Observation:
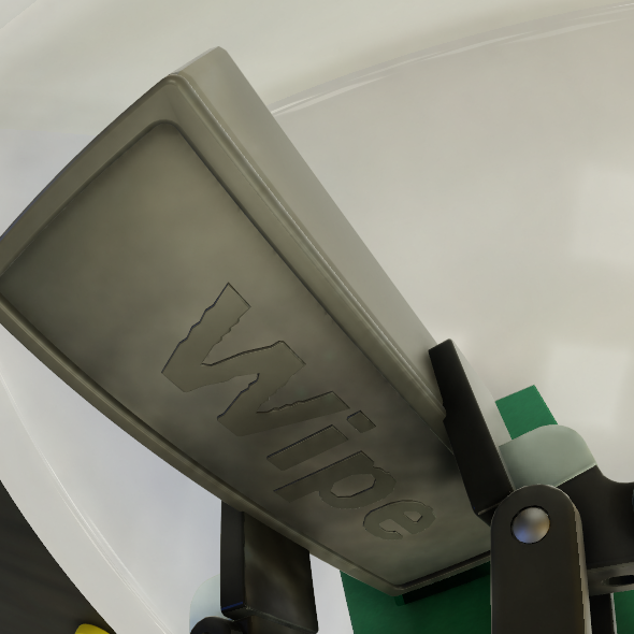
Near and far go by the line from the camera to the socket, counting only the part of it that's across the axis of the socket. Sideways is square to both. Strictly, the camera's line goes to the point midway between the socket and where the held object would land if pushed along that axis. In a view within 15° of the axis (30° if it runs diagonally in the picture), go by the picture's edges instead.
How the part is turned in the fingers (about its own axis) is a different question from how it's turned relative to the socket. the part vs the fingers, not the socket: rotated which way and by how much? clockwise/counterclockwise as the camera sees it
clockwise, 2°
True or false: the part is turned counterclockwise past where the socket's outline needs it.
False
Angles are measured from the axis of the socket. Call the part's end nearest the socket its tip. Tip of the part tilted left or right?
Right
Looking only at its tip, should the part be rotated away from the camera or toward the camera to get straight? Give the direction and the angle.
Away from the camera, 5°
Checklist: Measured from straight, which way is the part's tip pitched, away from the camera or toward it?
The tip is pitched 5° toward the camera.
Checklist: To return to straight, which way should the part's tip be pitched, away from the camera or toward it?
The tip should be pitched 5° away from the camera.
